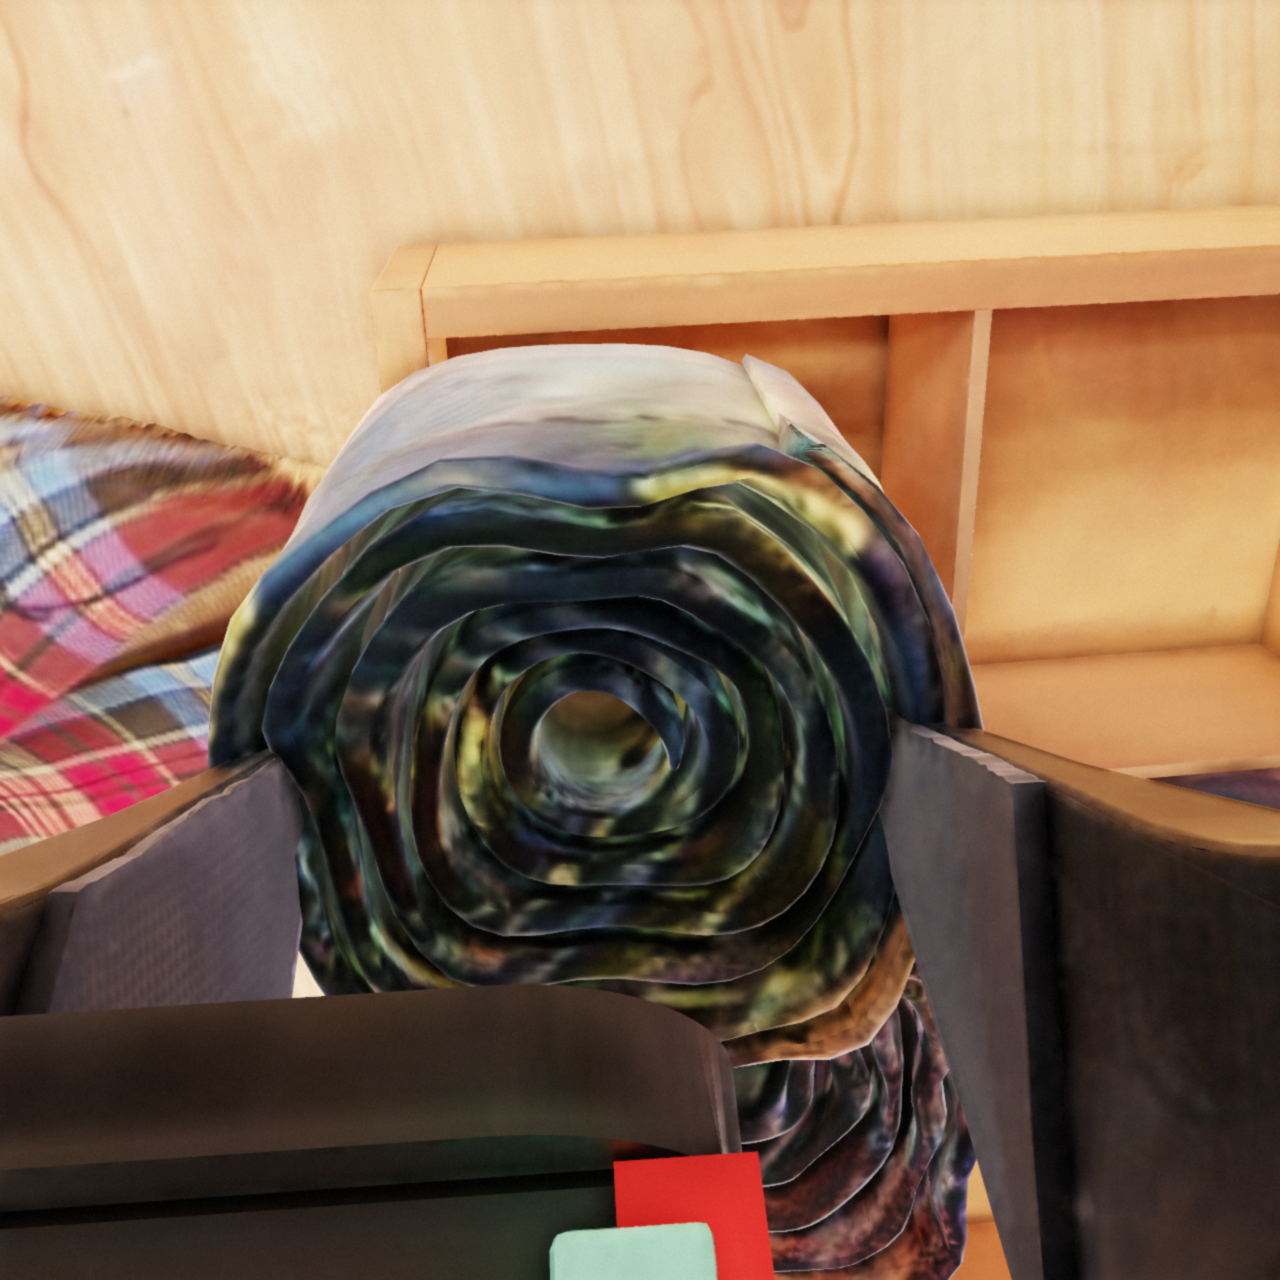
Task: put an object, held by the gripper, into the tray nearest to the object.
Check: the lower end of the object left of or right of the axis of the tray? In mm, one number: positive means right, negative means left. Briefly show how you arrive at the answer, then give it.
Leading end at (598, 598), tray at (708, 583)
Gap along the axis ≈ 3.5 mm
Pushed straight in, it lands at (596, 590)
Its miss has a component of 108.9 px left
Scale that way ≈ 6.34 px/mm
Offset = 108.9 / 6.34 = 17.2 mm
Answer: -17.2
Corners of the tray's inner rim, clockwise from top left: (423, 336), (978, 307), (939, 784), (474, 822)
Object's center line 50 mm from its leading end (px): (603, 763)
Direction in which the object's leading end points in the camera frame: [-0.04, -0.42, 0.91]
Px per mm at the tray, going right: 6.3
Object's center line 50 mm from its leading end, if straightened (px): (627, 762)
